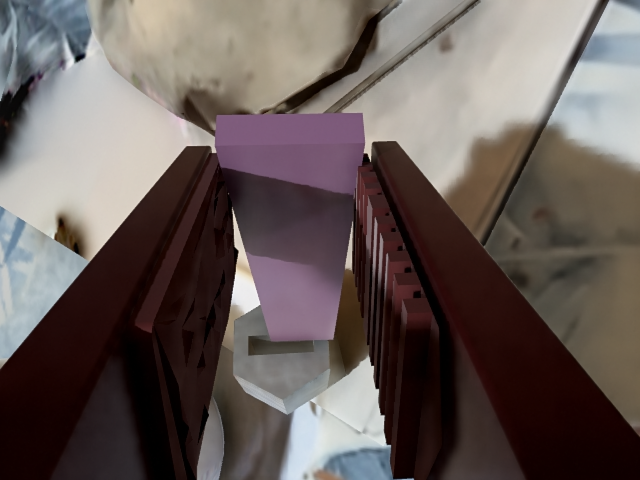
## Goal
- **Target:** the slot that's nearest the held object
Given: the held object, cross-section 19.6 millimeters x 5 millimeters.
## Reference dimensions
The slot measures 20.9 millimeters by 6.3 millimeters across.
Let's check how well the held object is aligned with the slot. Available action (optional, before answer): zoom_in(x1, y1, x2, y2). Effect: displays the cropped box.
zoom_in(210, 180, 390, 360)
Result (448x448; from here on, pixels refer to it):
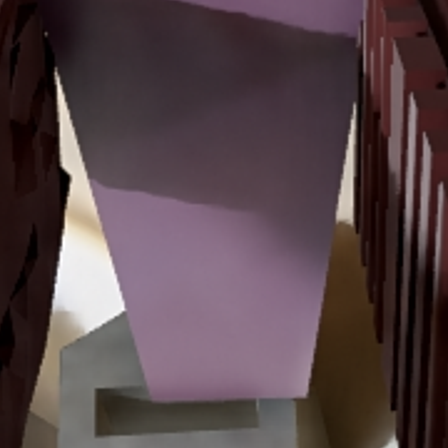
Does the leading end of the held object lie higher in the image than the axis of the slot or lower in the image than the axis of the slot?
higher
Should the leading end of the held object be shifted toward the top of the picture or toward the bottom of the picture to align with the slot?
down
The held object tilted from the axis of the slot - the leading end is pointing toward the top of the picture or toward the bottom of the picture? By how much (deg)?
0 degrees
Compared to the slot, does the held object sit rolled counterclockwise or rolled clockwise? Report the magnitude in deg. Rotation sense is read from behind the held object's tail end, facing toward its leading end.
clockwise, 1 degree
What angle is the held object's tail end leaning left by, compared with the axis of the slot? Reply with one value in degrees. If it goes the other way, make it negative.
0
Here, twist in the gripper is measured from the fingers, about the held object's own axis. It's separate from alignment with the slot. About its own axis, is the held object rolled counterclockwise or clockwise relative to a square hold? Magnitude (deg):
clockwise, 1 degree
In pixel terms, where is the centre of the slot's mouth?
(177, 408)
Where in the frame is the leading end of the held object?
(229, 379)
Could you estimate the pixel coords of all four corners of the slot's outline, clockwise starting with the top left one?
(95, 388), (256, 379), (259, 427), (95, 437)
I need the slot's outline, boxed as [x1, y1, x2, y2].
[95, 379, 259, 437]
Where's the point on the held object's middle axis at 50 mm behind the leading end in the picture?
(220, 234)
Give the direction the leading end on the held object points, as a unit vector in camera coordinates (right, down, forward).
[-0.02, 0.43, 0.90]
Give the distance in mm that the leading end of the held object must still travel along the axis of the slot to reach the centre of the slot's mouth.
Can't tell exactly when looking along the axis: about 0 to 11 mm. A look from the side would settle it.
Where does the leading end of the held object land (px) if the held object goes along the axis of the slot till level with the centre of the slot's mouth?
(229, 386)
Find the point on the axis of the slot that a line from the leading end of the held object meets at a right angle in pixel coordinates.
(175, 402)
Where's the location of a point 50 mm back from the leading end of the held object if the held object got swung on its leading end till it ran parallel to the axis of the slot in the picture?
(219, 231)
